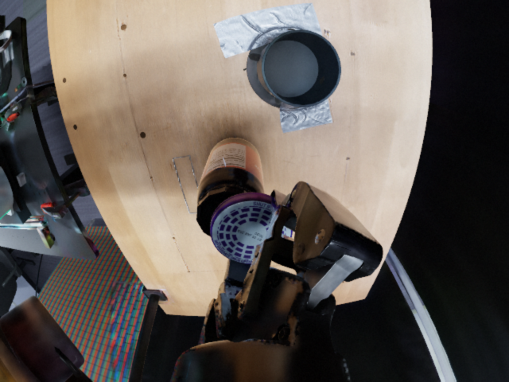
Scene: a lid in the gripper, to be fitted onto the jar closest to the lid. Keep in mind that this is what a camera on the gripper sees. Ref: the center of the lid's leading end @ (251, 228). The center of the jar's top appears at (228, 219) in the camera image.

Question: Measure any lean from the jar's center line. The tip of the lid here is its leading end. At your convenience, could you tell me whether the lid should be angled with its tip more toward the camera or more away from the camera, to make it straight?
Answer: Toward
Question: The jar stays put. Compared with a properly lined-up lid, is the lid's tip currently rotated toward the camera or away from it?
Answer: The tip is rotated 6° away from the camera.
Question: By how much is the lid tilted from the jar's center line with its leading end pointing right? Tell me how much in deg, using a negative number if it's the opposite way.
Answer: 0
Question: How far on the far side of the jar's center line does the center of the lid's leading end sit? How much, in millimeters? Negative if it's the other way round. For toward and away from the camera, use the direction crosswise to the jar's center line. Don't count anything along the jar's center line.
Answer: -7.1
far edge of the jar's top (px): (228, 243)
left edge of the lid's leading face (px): (210, 226)
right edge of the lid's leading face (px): (291, 229)
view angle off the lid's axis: 36°
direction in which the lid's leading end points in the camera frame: [-0.04, -0.44, 0.90]
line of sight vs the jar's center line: 40°
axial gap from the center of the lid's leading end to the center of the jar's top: 18.7 mm
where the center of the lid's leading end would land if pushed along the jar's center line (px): (250, 214)
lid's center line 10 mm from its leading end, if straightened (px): (251, 236)
